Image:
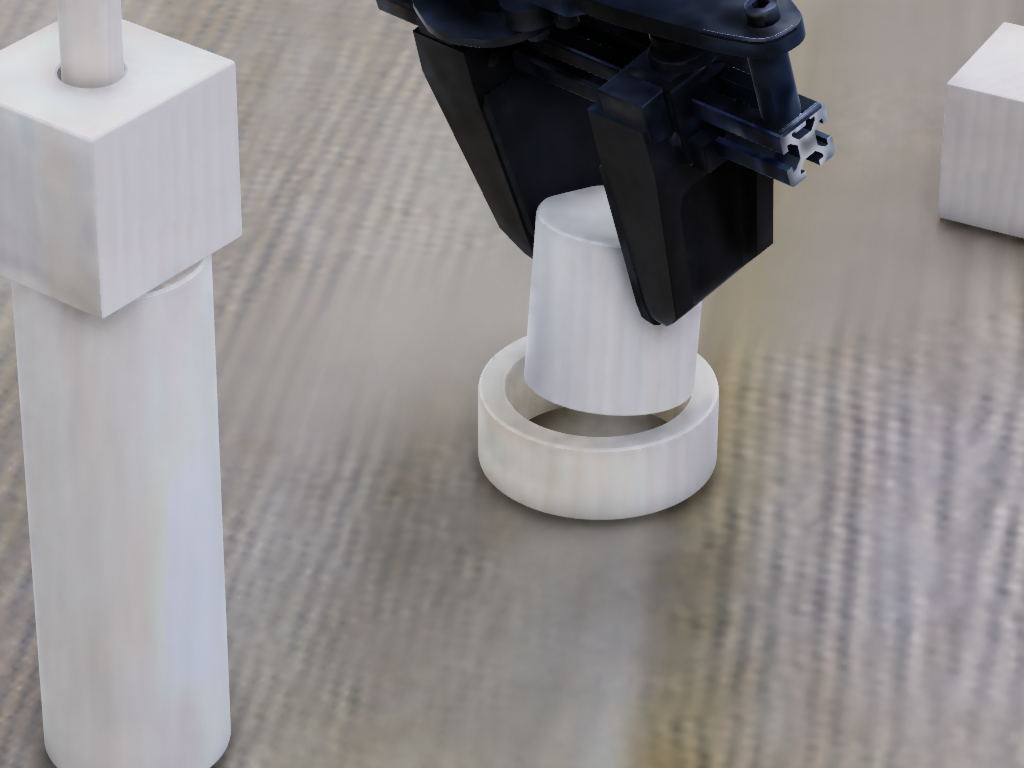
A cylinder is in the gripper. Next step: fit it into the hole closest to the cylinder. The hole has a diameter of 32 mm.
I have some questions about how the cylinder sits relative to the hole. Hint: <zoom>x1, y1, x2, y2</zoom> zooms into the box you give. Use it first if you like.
<zoom>360, 160, 710, 510</zoom>
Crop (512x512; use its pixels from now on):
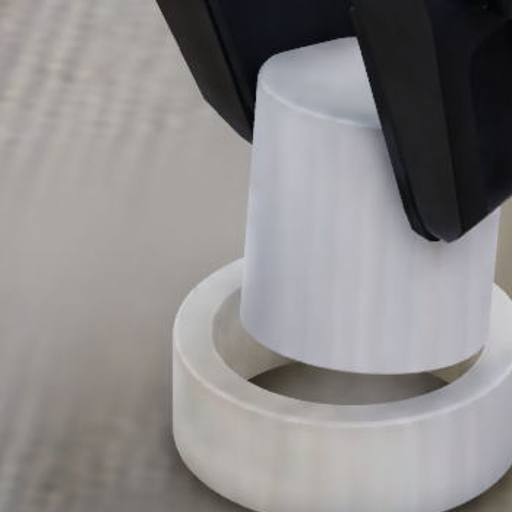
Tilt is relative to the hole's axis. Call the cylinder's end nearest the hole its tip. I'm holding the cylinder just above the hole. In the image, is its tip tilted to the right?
No
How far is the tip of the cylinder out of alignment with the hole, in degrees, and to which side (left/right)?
4 degrees, left
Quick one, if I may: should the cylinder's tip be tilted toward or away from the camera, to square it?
Away
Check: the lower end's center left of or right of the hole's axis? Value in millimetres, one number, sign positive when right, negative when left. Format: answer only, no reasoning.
2
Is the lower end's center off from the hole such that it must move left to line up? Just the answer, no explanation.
Yes
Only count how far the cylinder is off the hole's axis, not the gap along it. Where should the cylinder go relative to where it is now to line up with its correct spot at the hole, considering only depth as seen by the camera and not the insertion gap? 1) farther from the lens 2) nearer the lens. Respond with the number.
1
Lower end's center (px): (364, 324)
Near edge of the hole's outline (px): (347, 403)
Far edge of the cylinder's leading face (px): (363, 276)
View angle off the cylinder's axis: 67 deg
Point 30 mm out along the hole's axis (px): (352, 108)
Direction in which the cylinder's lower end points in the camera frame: [-0.07, 0.92, 0.39]
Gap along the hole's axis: 5 mm
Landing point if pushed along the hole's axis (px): (363, 357)
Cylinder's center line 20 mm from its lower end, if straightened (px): (366, 178)
